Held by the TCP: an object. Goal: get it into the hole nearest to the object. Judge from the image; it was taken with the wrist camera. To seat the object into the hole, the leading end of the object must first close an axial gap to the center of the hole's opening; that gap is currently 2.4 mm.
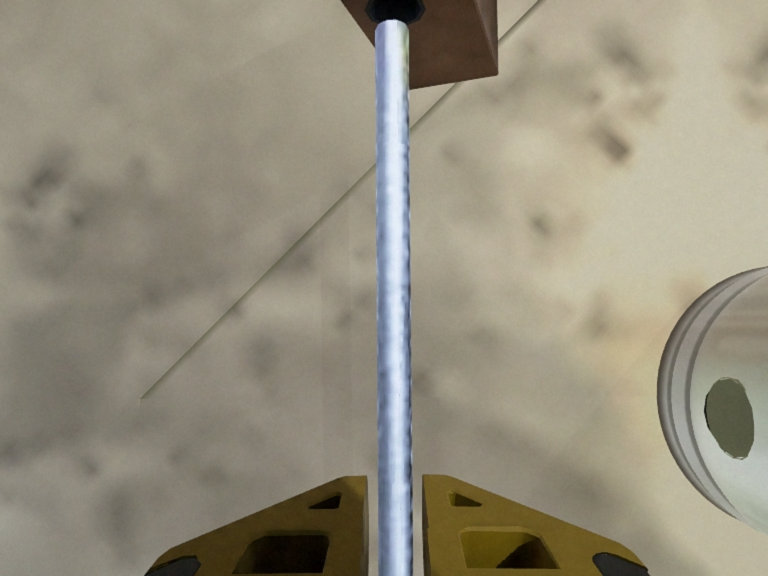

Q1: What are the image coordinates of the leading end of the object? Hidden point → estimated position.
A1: x=391, y=27
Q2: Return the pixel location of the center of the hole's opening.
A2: x=395, y=9
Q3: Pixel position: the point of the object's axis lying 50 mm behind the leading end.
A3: x=394, y=297
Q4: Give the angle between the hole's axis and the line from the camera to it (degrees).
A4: 58 degrees
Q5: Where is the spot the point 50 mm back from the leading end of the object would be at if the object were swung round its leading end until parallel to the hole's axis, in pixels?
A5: x=392, y=297
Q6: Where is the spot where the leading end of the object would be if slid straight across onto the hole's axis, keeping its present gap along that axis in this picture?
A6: x=395, y=22
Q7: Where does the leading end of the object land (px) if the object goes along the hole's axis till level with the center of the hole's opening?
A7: x=391, y=15
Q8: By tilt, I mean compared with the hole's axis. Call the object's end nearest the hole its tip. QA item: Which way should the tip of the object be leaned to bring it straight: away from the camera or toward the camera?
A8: The tip should be leaned 2° away from the camera.
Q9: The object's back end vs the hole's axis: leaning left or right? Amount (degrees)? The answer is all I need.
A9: 0 degrees
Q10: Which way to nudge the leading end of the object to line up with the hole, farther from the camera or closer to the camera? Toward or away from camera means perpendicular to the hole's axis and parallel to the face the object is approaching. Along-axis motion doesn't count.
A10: closer
